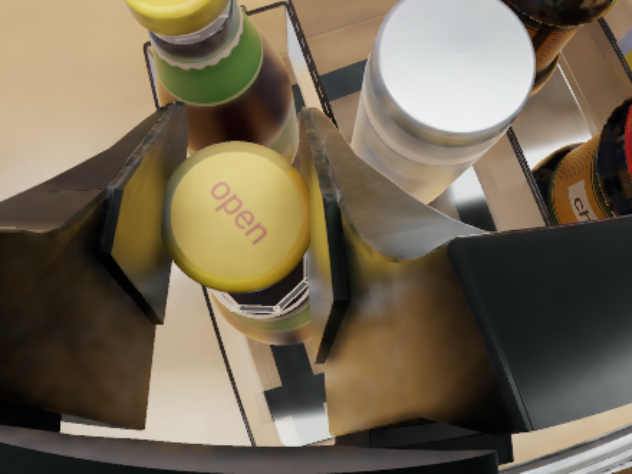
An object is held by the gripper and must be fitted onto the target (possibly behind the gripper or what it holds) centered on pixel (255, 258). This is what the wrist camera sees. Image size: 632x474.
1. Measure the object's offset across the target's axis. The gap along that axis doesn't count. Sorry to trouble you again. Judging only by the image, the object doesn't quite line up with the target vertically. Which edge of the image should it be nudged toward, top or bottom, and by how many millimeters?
Bottom, 8 mm
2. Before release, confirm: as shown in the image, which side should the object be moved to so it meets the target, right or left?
Right
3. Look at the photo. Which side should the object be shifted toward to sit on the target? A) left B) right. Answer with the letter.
B
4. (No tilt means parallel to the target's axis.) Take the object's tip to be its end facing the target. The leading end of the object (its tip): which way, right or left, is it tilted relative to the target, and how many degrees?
Left, 5°
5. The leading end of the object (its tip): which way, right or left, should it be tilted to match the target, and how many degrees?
Right, 5°
